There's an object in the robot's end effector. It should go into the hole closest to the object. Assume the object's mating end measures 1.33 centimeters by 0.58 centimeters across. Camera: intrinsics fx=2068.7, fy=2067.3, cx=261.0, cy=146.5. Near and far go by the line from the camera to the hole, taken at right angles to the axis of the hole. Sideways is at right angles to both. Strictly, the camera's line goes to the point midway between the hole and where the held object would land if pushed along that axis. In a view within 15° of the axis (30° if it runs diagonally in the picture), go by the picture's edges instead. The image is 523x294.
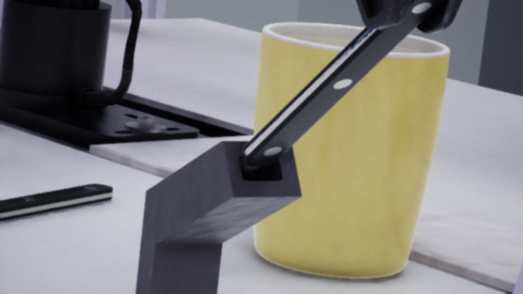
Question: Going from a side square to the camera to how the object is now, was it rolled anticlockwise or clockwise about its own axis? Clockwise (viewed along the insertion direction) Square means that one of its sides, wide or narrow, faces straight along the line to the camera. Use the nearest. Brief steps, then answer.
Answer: Across its leading end, its midline runs from (250, 154) to (255, 168)
Square to the camera, that would run from (247, 155) to (258, 166)
So it's rolled about 33° clockwise
Answer: clockwise
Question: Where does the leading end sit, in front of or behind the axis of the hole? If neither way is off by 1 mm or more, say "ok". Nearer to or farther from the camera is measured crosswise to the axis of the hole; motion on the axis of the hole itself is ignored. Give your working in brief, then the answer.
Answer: Leading end at (252, 161), hole at (260, 168)
Gap along the axis ≈ 0.5 mm
Pushed straight in, it lands at (252, 161)
Its miss has a component of 3.7 px toward the viewer
Scale that way ≈ 2.3 px/mm
Offset = 3.7 / 2.3 = 1.6 mm
Answer: in front
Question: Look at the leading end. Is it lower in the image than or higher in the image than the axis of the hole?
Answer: higher
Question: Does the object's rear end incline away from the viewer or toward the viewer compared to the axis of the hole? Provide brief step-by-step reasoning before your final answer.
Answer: Leading end at (252, 161)
50 mm back along its center line: (326, 89)
If it were straight, that would be at (331, 111)
The difference has a component of 8.7 px away from the viewer
At about 2.34 px/mm, that's 8.7 / 2.34 = 3.7 mm
Its rear end leans asin(3.7 / 50) = 4° that way, so its leading end points toward the viewer
Answer: away
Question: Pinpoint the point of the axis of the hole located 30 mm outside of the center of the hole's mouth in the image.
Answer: (307, 139)
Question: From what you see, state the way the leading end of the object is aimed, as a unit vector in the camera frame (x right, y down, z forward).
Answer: [-0.49, 0.47, 0.73]
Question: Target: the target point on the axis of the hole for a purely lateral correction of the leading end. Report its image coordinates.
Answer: (261, 167)
